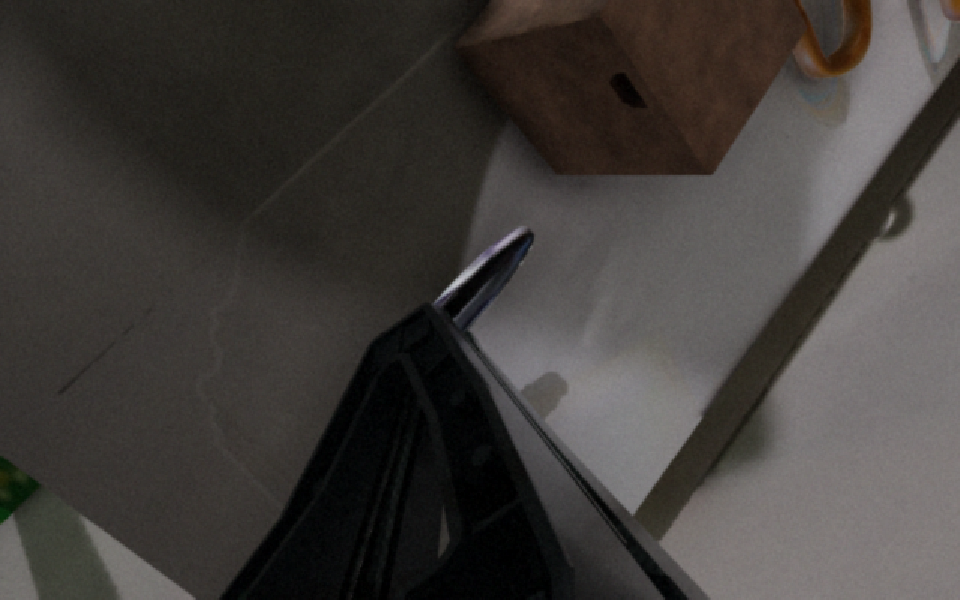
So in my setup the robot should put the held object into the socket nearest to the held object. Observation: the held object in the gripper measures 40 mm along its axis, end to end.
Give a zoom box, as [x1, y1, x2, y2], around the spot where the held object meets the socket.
[350, 0, 800, 450]
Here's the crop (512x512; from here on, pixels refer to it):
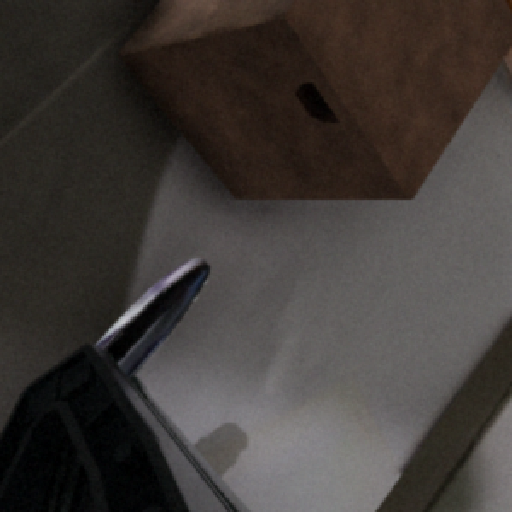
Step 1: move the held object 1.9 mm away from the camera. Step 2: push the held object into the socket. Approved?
Not yet. Tilt the held object's rear end 7° right and 12° toward the camera, pivoting on its leading end. Then make that move, and push it straight in.
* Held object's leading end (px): (201,260)
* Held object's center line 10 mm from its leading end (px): (156,310)
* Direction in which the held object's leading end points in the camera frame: [0.67, -0.74, 0.06]
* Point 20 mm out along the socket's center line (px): (248,197)
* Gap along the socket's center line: 33.6 mm
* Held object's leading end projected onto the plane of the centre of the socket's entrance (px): (317,97)
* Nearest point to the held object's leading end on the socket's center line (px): (200,264)
